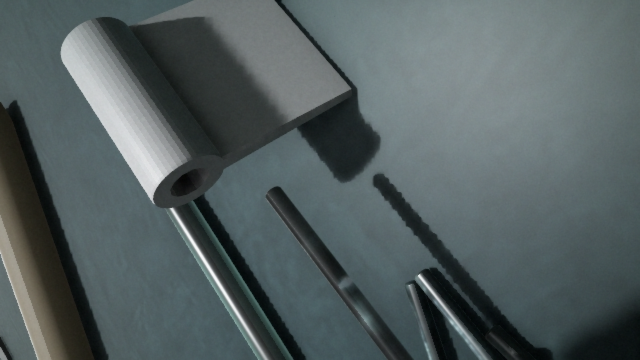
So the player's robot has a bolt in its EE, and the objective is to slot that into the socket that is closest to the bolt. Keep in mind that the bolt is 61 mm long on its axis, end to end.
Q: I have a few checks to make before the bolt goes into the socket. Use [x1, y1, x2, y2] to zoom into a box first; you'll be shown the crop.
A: [110, 60, 350, 300]
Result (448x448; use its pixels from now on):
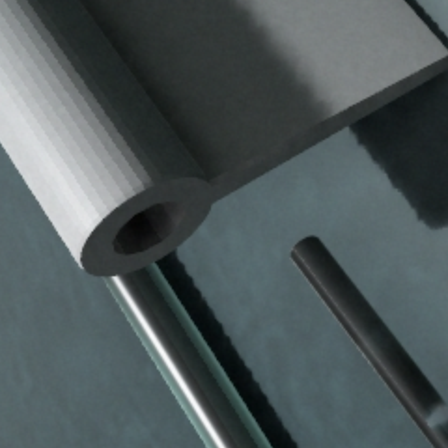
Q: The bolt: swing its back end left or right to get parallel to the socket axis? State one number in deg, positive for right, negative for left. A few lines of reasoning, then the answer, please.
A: Leading end at (302, 244)
20 mm back along its center line: (398, 370)
If it were straight, that would be at (396, 372)
The difference has a component of 2.4 px right
At about 8.5 px/mm, that's 2.4 / 8.5 = 0.3 mm
Its back end leans asin(0.3 / 20) = 1° that way, so its leading end points left
=> -1
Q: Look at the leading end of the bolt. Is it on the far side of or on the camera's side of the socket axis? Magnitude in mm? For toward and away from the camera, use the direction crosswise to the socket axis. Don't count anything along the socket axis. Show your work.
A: Leading end at (302, 244), socket at (149, 228)
Gap along the axis ≈ 10.5 mm
Pushed straight in, it lands at (256, 182)
Its miss has a component of 23.0 px away from the camera
Scale that way ≈ 3.58 px/mm
Offset = 23.0 / 3.58 = 6.4 mm
=> 6.4 mm to the far side
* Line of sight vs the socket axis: 63 deg
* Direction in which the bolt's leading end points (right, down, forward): [-0.59, -0.73, 0.33]
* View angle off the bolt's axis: 69 deg
